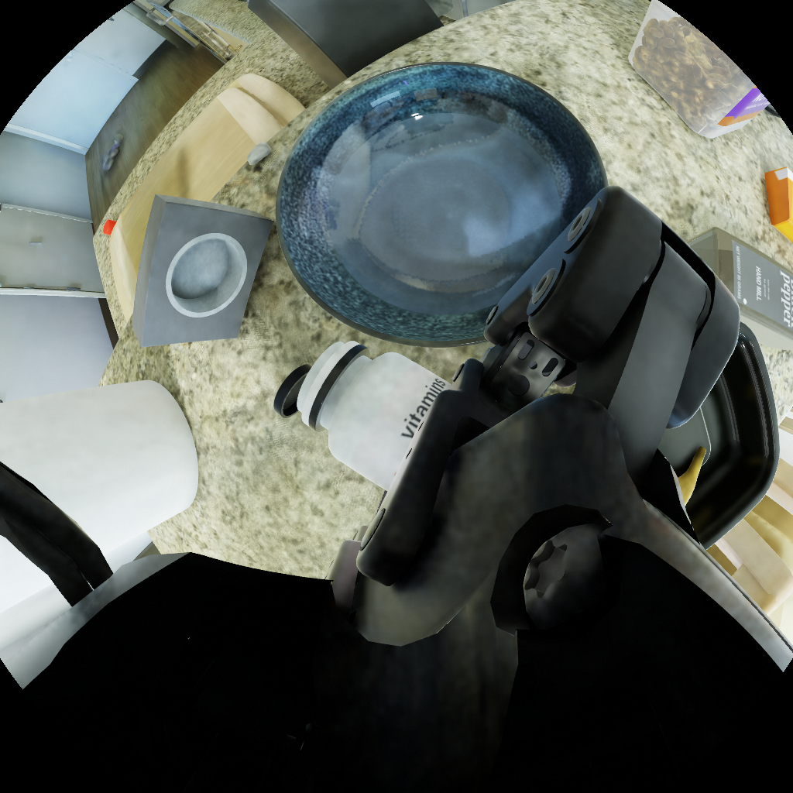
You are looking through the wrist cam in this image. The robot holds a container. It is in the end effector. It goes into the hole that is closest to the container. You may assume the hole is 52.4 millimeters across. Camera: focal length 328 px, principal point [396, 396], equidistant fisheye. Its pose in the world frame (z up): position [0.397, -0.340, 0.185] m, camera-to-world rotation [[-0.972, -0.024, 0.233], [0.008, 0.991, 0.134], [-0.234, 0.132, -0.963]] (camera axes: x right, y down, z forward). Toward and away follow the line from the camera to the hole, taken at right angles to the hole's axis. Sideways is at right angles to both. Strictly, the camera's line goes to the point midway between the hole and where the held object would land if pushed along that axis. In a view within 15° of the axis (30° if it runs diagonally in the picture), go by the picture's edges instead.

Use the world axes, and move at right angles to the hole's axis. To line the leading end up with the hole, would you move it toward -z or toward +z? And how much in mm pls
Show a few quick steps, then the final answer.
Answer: Move toward the bottom of the picture ≈ 2.7 mm, along [0.59, 0.72, 0.37]
Move away from the viewer ≈ 0.9 mm, along [0.02, 0.44, -0.90]
z: 2.7 × 0.37 + 0.9 × -0.9 = 0.2 mm
So: +z, 0.2 mm
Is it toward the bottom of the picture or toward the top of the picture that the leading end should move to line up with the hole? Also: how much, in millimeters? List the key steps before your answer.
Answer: Leading end at [321, 377], hole at [208, 276]
Gap along the axis ≈ 122.0 mm
Pushed straight in, it lands at [210, 273]
Its miss has a component of 4.1 px toward the top of the picture
Scale that way ≈ 1.54 px/mm
Offset = 4.1 / 1.54 = 2.7 mm
So: down, 2.7 mm
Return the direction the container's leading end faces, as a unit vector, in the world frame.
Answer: [0.86, -0.51, 0.05]
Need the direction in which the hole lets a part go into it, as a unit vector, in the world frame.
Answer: [0.80, -0.54, -0.24]
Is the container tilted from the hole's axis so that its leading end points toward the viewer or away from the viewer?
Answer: toward
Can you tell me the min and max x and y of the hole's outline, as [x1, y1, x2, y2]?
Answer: [171, 238, 242, 312]
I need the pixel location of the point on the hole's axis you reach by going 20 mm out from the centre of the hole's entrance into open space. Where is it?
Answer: [219, 288]
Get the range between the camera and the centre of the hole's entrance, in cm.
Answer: 23.0 cm
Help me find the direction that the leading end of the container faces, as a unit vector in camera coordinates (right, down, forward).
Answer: [-0.85, -0.52, 0.08]
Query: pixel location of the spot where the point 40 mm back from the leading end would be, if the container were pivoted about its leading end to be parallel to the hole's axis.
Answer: [390, 437]
